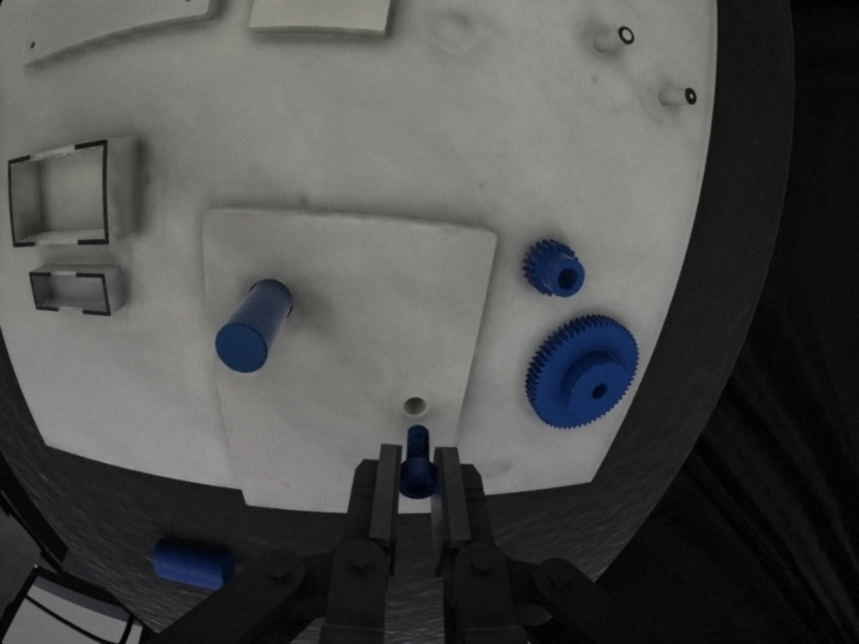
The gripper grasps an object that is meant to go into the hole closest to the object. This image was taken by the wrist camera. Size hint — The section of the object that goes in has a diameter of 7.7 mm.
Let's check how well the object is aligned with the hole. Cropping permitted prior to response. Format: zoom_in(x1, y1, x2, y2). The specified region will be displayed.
zoom_in(320, 350, 480, 510)
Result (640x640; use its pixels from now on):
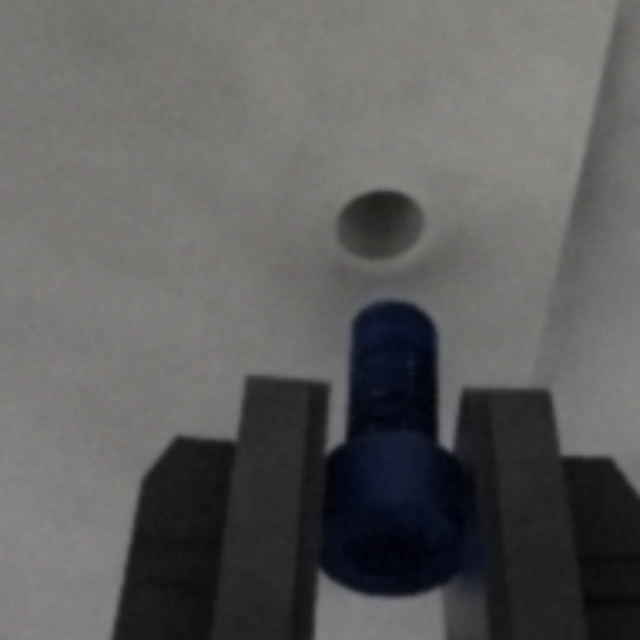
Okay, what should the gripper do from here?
Swing the object's back end 8 degrees right, pivoting on its leading end. Shift the object 0.7 mm right and 5.0 mm farther from the camera. Then guide it straight in.
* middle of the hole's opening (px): (380,226)
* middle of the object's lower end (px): (394,330)
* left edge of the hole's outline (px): (338,235)
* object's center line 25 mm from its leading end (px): (389,538)
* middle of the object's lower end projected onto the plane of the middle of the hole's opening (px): (367,190)
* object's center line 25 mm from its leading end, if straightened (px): (437,537)
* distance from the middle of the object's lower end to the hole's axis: 5.1 mm
